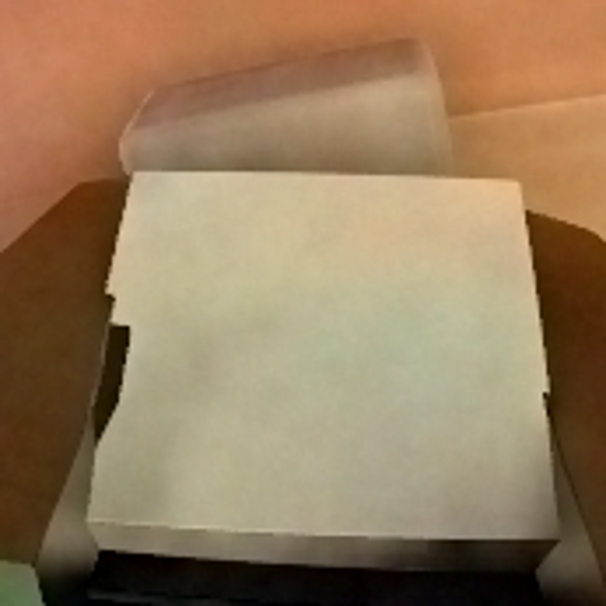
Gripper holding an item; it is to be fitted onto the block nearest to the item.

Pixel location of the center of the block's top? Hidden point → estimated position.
(305, 246)
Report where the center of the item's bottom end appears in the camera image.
(324, 288)
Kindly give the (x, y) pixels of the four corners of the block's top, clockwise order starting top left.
(108, 135), (440, 70), (481, 348), (195, 389)
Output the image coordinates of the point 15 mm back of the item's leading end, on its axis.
(318, 441)
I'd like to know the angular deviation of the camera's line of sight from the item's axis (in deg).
52
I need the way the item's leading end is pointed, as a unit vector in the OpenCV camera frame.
[0.07, -0.81, 0.58]
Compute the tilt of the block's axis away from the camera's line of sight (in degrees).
28
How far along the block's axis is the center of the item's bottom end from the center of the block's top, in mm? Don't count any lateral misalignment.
7 mm
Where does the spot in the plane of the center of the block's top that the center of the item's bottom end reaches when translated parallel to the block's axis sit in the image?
(326, 249)
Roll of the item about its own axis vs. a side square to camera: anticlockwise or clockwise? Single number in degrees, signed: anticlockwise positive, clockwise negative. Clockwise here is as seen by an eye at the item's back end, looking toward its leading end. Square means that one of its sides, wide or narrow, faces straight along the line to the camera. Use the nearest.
1
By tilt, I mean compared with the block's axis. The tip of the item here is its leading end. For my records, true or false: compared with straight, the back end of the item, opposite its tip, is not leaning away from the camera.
False
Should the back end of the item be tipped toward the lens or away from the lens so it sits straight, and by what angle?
Toward the lens, 21°
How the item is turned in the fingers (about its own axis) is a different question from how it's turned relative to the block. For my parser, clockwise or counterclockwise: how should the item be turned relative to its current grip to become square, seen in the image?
clockwise
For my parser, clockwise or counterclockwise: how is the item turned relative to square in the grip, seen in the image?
counterclockwise
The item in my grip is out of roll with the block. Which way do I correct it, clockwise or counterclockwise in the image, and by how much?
Counterclockwise, by 13°.
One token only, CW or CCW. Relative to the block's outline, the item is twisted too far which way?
CW
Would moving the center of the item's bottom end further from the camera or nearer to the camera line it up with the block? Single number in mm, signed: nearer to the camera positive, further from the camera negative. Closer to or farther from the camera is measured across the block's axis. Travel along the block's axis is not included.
0
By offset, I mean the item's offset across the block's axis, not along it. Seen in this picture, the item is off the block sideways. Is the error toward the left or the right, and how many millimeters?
Toward the right, 2 mm
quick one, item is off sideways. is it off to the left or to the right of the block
to the right
